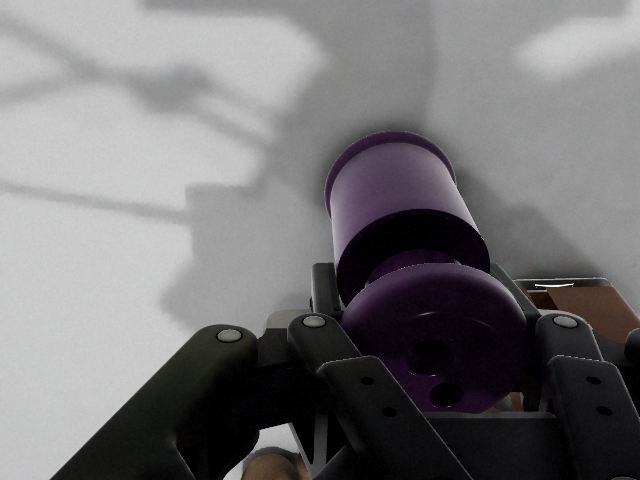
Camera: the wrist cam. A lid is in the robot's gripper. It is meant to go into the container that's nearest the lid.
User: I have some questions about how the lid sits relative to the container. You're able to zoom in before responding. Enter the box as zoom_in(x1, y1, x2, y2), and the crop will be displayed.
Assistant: zoom_in(300, 180, 550, 430)
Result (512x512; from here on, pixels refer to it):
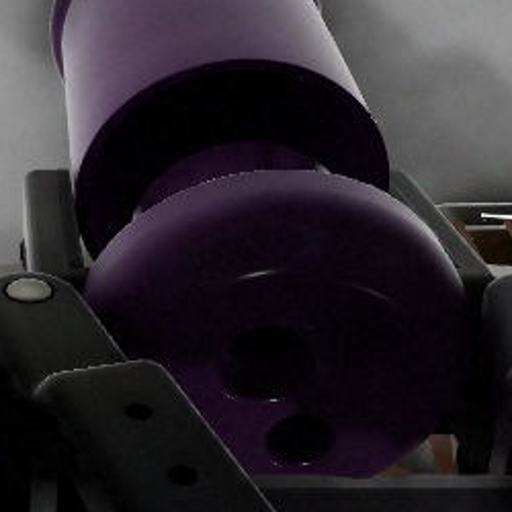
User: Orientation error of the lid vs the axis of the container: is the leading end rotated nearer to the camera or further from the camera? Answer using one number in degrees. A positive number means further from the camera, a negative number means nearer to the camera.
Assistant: -1
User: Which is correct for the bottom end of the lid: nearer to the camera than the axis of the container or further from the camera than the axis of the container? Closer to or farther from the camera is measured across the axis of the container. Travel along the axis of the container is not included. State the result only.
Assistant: Further
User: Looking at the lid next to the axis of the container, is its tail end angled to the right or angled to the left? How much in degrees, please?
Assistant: Left, 1°
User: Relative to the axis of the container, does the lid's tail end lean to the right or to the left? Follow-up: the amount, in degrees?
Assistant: Left, 1°
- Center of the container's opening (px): [231, 197]
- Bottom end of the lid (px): [238, 232]
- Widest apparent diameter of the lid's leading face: 219 px
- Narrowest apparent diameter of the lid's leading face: 170 px
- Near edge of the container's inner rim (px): [197, 75]
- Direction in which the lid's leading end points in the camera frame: [-0.02, -0.53, 0.84]
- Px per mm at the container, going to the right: 7.5
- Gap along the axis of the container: 4.3 mm
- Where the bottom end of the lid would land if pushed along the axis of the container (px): [233, 213]
